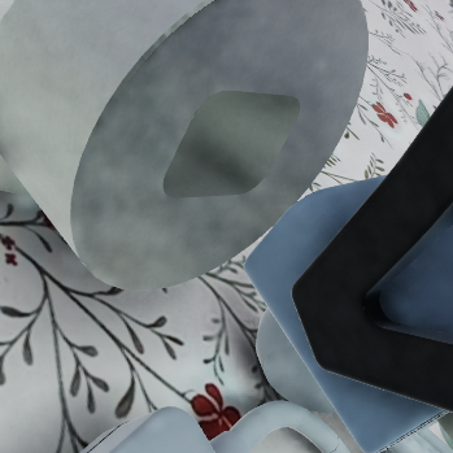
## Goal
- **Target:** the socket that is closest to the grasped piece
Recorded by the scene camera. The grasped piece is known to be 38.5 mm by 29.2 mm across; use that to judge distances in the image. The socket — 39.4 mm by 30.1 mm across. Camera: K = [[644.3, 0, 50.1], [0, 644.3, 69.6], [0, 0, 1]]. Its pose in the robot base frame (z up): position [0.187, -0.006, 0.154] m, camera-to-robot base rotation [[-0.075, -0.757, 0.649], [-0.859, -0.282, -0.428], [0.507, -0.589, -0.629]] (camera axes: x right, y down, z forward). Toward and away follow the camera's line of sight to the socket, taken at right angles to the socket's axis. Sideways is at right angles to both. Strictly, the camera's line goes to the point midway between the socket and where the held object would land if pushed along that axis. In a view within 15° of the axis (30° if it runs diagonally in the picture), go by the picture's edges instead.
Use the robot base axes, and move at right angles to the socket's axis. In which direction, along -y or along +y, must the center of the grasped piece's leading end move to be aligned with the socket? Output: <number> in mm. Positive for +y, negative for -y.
0
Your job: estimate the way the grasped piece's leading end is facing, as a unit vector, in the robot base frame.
[0.95, 0.25, -0.19]
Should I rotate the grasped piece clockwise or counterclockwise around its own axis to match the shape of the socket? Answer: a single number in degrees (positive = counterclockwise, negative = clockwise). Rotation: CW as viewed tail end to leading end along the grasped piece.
-11
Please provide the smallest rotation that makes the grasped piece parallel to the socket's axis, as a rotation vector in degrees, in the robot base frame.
[-4, 14, 0]
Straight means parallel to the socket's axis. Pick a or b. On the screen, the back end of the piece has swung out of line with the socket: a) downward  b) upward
a
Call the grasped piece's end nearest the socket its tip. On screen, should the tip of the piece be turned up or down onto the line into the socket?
down
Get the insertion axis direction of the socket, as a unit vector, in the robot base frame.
[0.87, 0.24, -0.43]
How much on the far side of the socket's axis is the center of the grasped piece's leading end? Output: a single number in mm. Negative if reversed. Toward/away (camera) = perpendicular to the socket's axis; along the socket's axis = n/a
0
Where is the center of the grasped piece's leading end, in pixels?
(326, 217)
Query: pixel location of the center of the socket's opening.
(234, 146)
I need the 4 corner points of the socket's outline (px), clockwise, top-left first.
(206, 88), (309, 97), (256, 193), (153, 199)
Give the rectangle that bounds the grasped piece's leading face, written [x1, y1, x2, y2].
[228, 162, 423, 273]
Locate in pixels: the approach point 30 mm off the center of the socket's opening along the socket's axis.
(333, 225)
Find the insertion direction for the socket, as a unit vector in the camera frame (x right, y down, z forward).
[-0.49, -0.47, 0.73]
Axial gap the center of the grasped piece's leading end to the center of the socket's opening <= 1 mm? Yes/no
no
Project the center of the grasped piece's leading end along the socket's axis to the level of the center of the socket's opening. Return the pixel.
(235, 145)
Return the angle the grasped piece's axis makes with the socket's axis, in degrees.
14°
